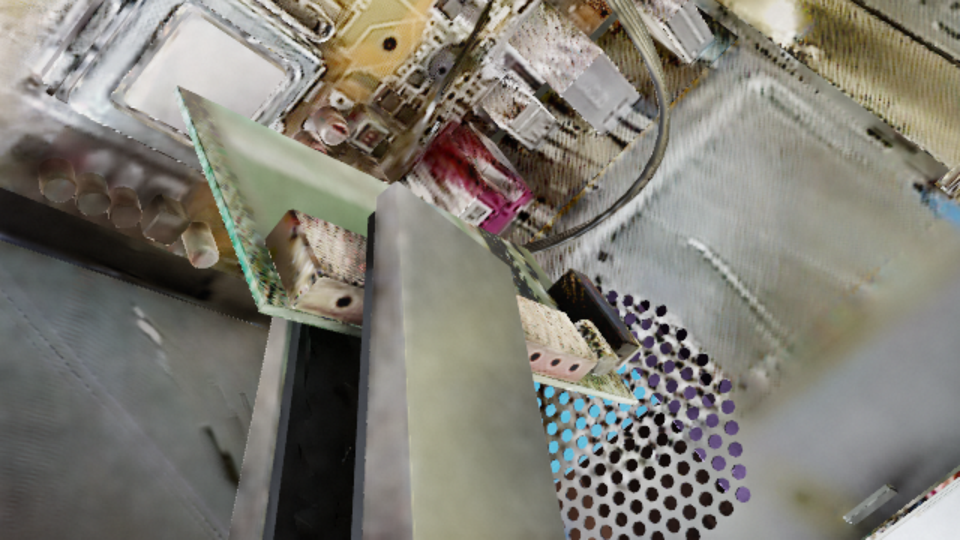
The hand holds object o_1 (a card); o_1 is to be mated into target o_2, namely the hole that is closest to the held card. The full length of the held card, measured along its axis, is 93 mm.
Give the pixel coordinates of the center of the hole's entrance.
(675, 329)
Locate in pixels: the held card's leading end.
(589, 310)
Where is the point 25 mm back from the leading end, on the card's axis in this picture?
(524, 283)
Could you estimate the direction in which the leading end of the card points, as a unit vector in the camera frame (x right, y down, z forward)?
[0.62, 0.25, 0.75]
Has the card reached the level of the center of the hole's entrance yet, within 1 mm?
no
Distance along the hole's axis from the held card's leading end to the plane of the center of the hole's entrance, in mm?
66 mm
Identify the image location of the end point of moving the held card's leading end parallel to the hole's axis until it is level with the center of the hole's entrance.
(697, 373)
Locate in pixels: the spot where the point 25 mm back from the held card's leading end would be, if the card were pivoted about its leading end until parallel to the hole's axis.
(530, 275)
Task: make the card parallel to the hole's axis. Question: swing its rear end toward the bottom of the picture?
no
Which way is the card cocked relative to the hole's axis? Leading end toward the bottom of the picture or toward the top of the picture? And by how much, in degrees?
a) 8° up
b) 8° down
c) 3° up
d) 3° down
c
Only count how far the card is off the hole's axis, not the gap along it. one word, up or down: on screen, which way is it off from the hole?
down
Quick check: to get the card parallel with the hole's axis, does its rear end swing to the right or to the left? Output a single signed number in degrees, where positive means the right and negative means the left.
3
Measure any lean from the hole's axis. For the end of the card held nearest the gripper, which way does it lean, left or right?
left
